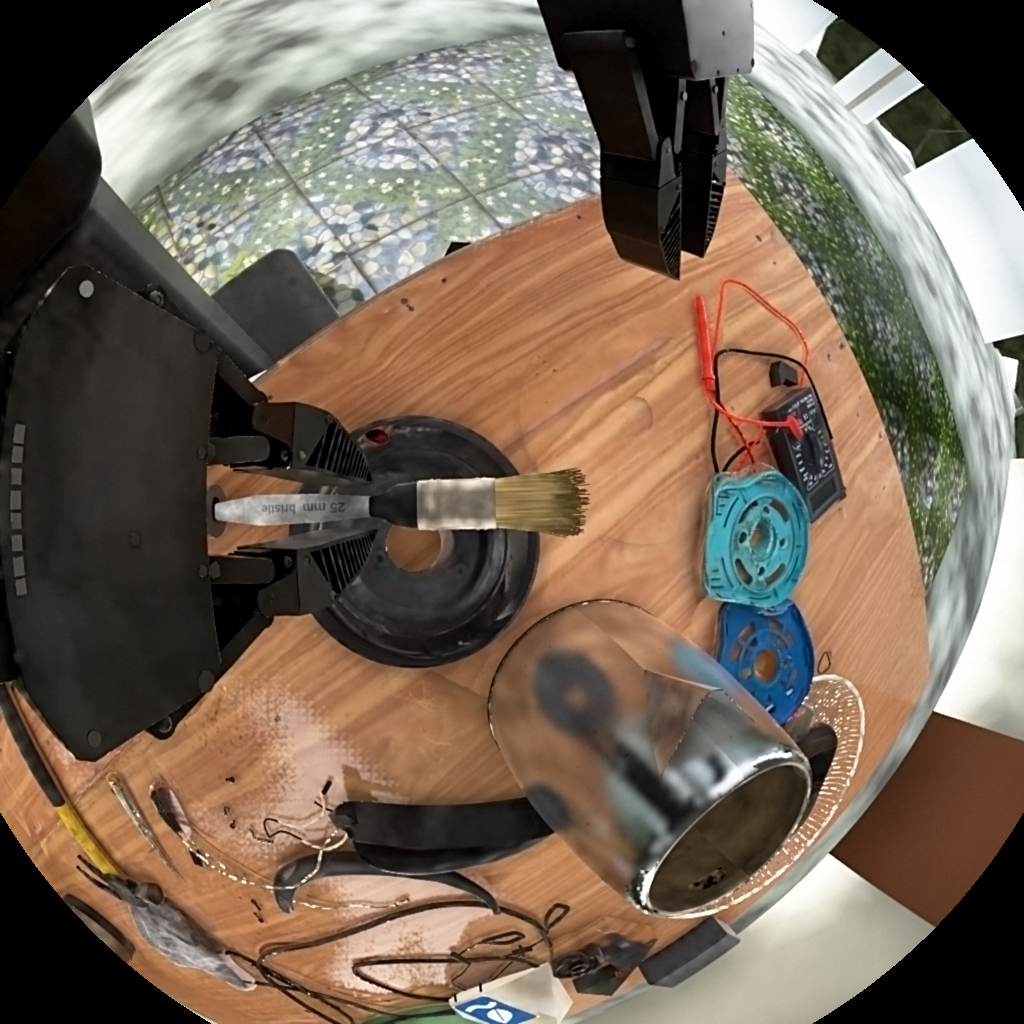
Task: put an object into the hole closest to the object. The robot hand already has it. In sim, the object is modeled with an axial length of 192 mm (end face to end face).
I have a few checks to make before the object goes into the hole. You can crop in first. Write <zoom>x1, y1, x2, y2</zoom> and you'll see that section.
<zoom>170, 410, 310, 550</zoom>
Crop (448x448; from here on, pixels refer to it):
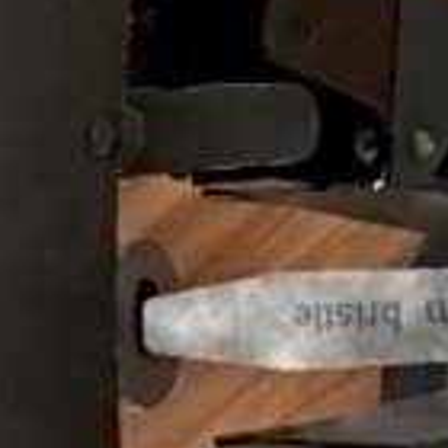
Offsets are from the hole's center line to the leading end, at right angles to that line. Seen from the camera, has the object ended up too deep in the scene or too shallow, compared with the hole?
Too shallow
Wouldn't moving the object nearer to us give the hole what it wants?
No
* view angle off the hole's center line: 60.5°
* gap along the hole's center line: 5.7 mm
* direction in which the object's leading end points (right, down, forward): [-1.00, 0.02, 0.03]
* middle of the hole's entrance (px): (147, 323)
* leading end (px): (155, 325)
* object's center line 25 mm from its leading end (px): (262, 321)
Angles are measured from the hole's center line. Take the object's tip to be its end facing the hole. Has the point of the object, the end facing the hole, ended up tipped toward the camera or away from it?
Away from it
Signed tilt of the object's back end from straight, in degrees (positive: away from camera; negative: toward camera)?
-13.6°
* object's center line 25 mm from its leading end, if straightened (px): (280, 322)
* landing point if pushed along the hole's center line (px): (128, 325)
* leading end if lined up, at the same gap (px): (173, 322)
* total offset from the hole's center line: 7.0 mm
